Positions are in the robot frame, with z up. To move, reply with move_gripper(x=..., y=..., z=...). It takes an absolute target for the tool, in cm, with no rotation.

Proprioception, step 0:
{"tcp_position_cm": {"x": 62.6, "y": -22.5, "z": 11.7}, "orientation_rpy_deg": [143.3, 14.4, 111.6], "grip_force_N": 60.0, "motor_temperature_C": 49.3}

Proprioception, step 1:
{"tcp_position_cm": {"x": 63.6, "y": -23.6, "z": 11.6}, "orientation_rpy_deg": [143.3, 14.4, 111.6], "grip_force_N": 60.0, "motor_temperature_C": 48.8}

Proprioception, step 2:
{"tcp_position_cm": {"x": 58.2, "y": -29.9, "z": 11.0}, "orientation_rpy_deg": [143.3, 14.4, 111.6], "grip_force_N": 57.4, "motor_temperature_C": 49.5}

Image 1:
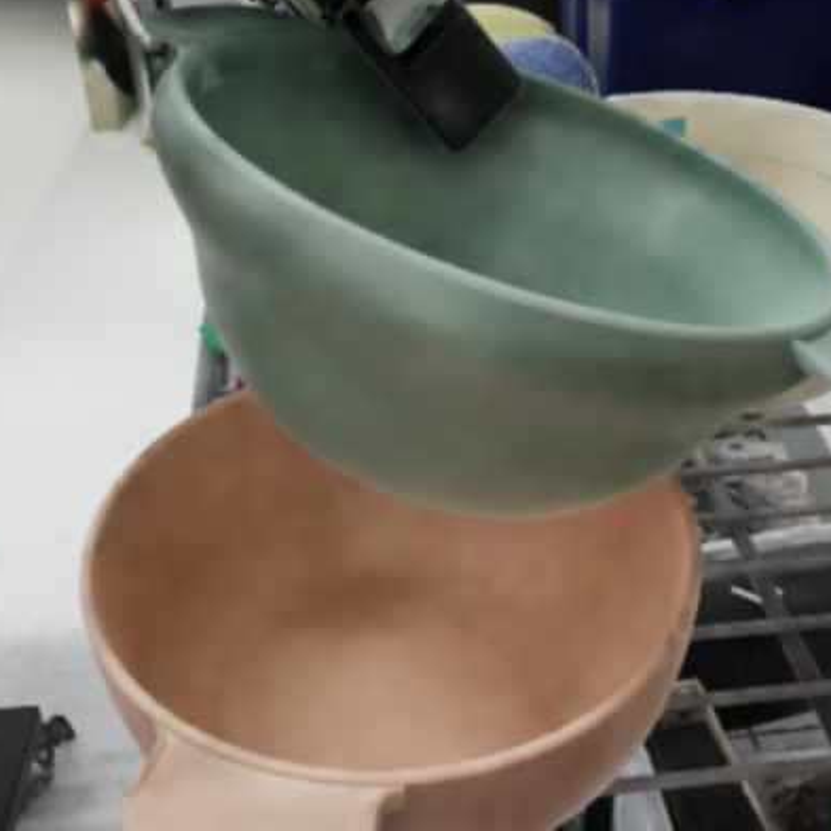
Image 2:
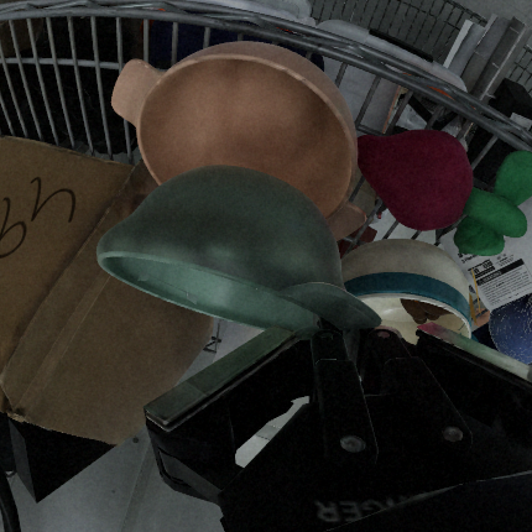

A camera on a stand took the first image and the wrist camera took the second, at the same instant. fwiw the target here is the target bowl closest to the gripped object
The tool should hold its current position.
move_gripper(x=58.2, y=-29.9, z=11.0)
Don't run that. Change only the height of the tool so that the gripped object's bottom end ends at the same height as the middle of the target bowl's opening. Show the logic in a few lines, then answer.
Now at {"x": 58.2, "y": -29.9, "z": 11.0}
Move by {"x": 0.0, "y": 0.0, "z": -2.0}
x: 58.2 + 0.0 = 58.2
y: -29.9 + 0.0 = -29.9
z: 11.0 - 2.0 = 9.0
Final answer: move_gripper(x=58.2, y=-29.9, z=9.0)
